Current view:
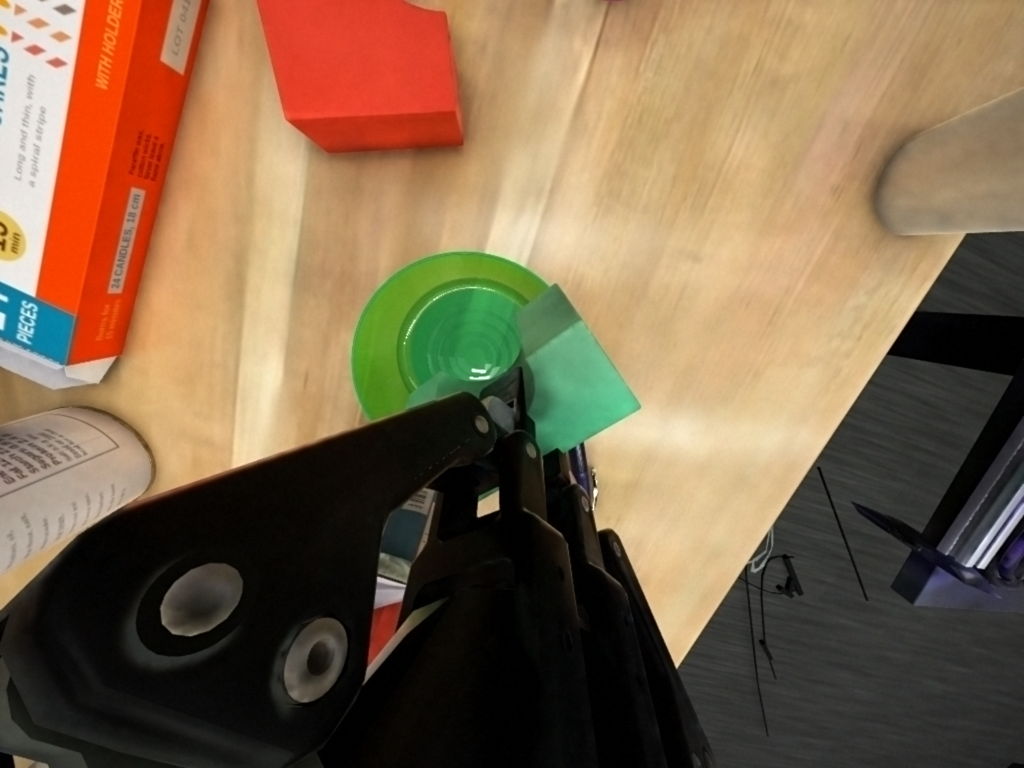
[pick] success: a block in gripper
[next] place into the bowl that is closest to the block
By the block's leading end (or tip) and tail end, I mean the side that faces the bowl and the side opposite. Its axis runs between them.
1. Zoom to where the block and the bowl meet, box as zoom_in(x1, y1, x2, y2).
zoom_in(250, 60, 840, 650)
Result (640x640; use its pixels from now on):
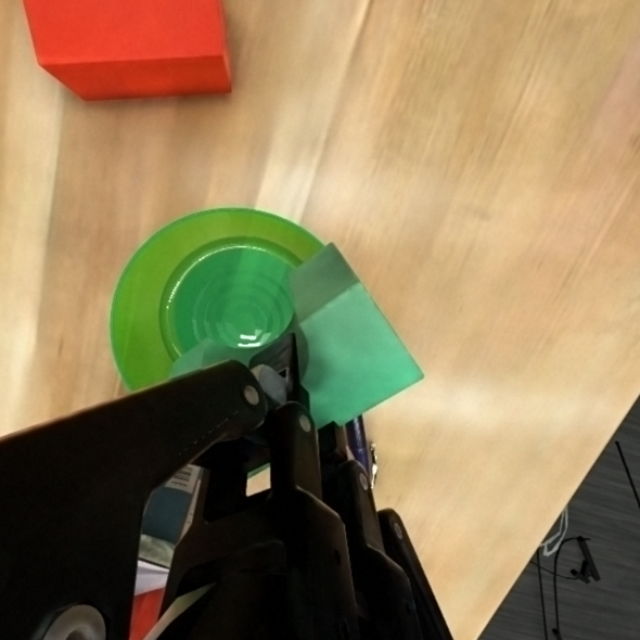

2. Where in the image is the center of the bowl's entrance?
(238, 342)

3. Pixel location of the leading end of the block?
(278, 340)

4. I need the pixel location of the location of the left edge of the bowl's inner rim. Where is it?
(113, 343)

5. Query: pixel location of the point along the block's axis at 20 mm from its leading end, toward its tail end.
(281, 371)

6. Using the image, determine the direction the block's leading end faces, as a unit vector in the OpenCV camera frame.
[-0.07, -0.54, 0.84]

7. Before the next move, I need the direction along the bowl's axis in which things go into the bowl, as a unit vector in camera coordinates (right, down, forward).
[-0.04, -0.30, 0.95]

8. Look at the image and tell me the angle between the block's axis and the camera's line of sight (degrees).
31 deg

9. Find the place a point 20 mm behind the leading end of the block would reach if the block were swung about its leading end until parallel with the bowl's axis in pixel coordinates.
(279, 356)

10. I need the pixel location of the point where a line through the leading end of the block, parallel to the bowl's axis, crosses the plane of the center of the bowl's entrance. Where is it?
(276, 322)

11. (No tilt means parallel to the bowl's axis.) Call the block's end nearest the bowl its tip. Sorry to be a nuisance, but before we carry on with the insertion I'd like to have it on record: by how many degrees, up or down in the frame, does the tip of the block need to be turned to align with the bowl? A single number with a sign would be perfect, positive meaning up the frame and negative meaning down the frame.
-15°

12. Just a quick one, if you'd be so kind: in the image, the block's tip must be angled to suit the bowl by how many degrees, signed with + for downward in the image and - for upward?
+15°

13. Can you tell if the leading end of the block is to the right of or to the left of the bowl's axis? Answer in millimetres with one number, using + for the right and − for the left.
18.1

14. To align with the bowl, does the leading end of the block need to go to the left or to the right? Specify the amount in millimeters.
left, 18.1 mm

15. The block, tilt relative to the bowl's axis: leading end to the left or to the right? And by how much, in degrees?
left, 1 deg

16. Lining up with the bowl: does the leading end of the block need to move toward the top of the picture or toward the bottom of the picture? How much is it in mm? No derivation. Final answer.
down, 9.3 mm

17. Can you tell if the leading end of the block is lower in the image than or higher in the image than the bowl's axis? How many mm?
higher, 9.3 mm
